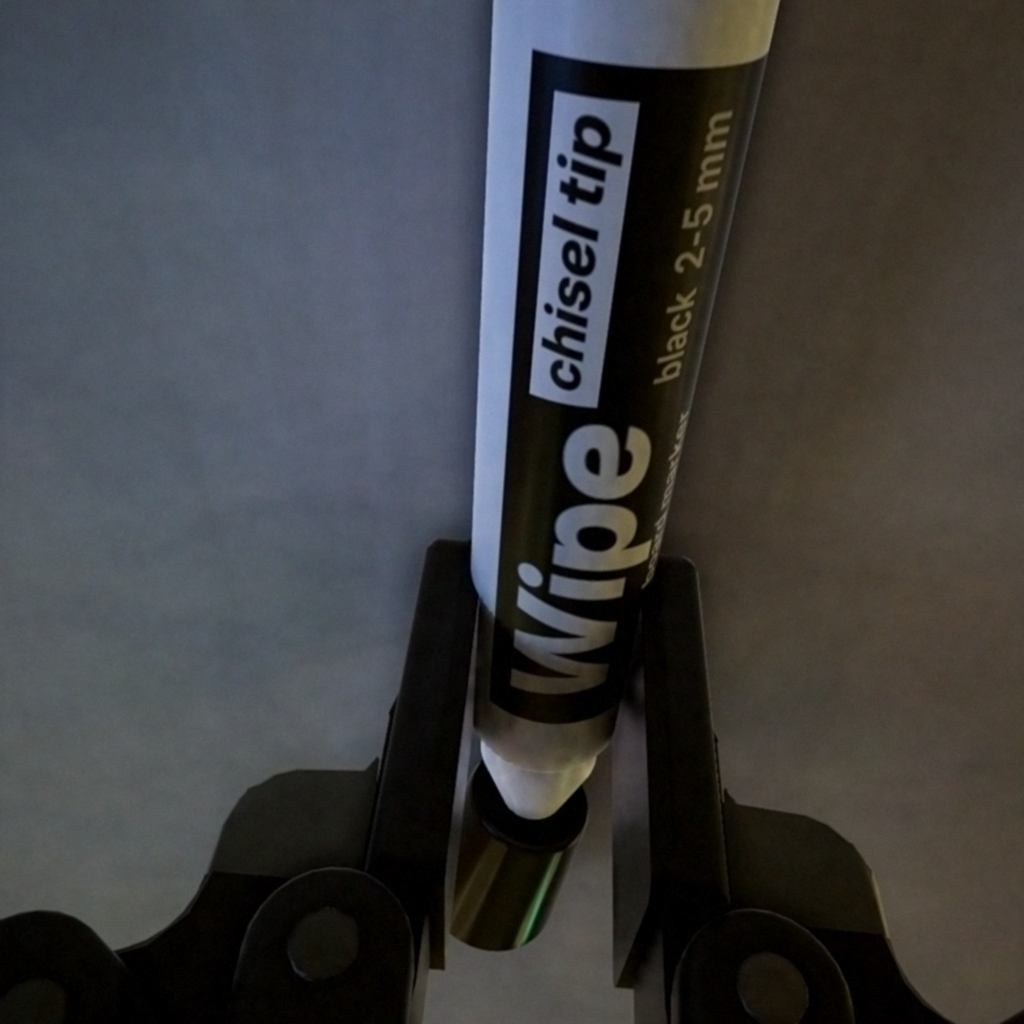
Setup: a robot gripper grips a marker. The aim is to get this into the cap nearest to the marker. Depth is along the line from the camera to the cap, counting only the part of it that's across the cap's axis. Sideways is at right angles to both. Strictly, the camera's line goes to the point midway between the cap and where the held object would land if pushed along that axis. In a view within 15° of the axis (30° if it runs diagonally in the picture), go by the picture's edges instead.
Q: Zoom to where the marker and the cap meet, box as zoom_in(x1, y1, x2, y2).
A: zoom_in(330, 490, 800, 960)
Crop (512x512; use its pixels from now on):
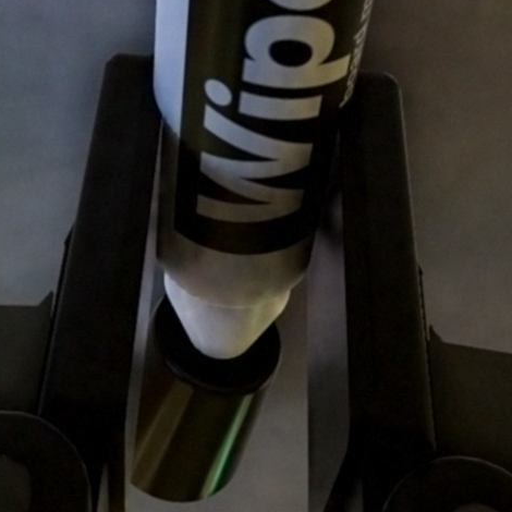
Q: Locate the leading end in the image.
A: [221, 328]
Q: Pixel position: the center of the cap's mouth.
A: [218, 332]
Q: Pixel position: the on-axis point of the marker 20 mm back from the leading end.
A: [234, 222]
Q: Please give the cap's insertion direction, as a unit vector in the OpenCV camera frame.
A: [-0.26, 0.78, 0.57]
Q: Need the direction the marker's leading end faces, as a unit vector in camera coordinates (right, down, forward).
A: [-0.06, 0.77, 0.63]
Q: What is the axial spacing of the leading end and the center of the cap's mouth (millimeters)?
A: 2
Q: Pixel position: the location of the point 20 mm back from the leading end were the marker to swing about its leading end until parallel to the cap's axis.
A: [271, 218]
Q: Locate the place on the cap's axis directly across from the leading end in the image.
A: [222, 324]
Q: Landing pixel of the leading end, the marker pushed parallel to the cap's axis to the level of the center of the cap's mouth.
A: [217, 337]
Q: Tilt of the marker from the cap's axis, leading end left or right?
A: right
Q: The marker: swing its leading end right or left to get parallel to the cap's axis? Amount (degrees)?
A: 10° left
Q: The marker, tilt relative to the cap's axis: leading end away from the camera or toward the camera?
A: away
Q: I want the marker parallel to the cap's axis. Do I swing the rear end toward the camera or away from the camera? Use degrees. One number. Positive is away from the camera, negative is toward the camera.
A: 7
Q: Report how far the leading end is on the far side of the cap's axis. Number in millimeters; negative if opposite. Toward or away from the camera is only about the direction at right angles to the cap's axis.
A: -1
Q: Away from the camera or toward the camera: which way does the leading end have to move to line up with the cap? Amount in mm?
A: 1 mm away
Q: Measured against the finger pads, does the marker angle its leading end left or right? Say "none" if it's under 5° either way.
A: none
